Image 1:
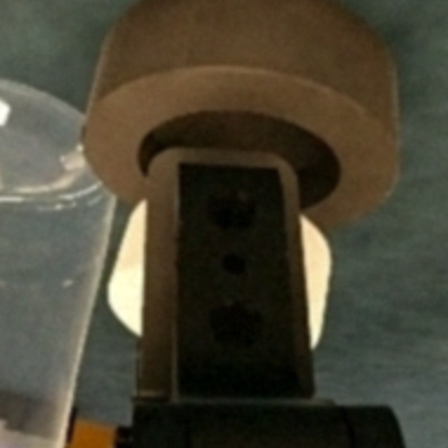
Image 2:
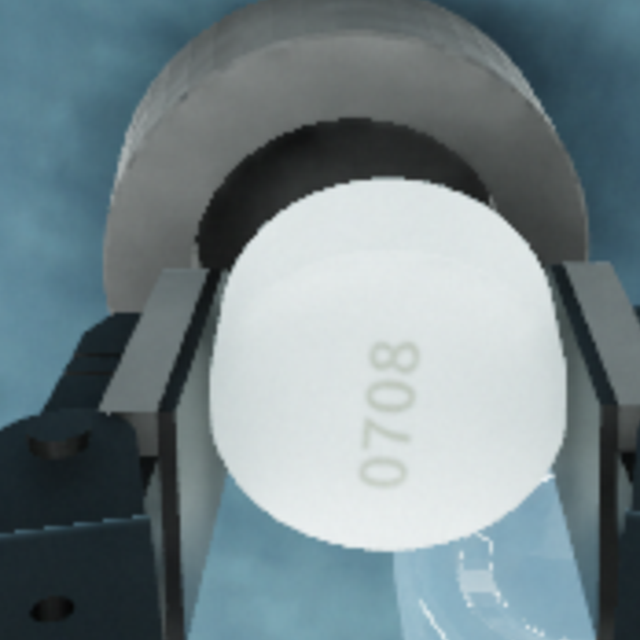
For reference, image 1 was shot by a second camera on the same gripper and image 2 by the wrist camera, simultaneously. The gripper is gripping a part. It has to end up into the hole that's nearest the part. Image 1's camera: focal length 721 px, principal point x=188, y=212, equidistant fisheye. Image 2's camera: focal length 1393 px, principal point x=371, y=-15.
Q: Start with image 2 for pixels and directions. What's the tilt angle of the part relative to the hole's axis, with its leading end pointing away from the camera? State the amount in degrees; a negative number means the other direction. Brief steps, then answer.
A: Leading end at x=387, y=317
10 mm back along its center line: x=388, y=374
If it were straight, that would be at x=396, y=365
The difference has a component of 7.8 px further from the camera
At about 8.61 px/mm, that's 7.8 / 8.61 = 0.9 mm
Its back end leans asin(0.9 / 10) = 5° that way, so its leading end points nearer to the camera
Final answer: -5
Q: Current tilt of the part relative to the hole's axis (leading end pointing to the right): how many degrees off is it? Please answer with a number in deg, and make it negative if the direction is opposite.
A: 6
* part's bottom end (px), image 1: x=230, y=241
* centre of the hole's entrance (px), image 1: x=238, y=170
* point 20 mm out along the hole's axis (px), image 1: x=227, y=272
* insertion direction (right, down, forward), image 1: [0.12, -0.88, 0.45]
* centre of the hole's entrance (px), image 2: x=350, y=265
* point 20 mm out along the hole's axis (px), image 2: x=364, y=353
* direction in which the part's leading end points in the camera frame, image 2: [0.00, -0.37, 0.93]
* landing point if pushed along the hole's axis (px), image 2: x=376, y=262
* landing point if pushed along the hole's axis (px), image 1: x=236, y=178
